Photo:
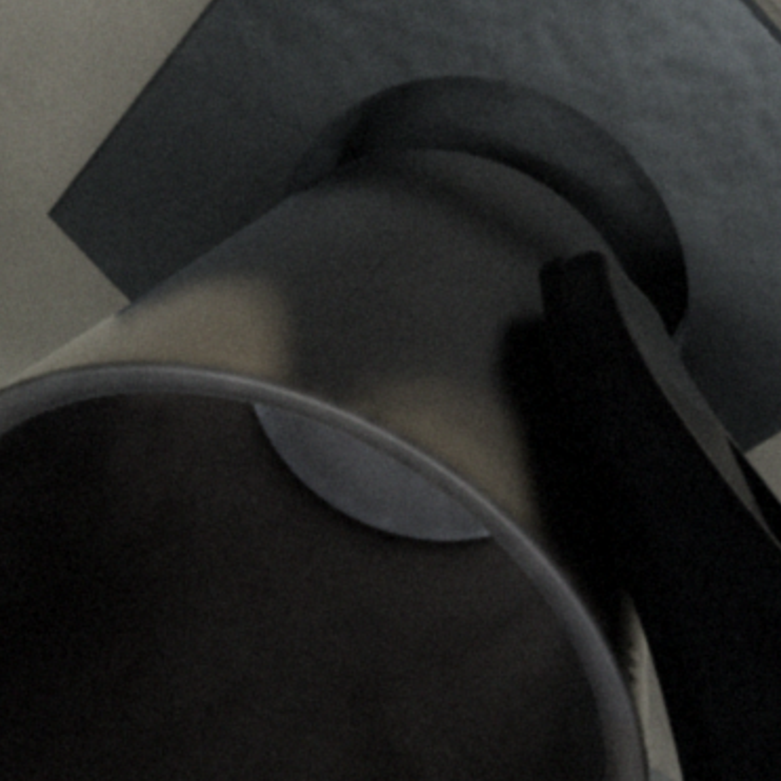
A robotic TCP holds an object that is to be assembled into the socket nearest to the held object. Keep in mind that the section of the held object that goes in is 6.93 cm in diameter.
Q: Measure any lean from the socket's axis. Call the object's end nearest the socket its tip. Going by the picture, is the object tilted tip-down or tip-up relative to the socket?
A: tip-down
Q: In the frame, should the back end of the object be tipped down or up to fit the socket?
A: down
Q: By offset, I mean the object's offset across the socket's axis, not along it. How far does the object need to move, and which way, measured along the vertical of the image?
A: 10.3 mm toward the top
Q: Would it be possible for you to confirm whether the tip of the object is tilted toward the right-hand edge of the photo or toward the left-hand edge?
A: It is tilted toward the left-hand edge.
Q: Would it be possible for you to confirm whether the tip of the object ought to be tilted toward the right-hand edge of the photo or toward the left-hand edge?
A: It ought to be tilted toward the right-hand edge.
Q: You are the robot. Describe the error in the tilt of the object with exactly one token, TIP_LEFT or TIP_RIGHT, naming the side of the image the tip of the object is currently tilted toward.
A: TIP_LEFT
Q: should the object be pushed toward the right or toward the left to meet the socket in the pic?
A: toward the right
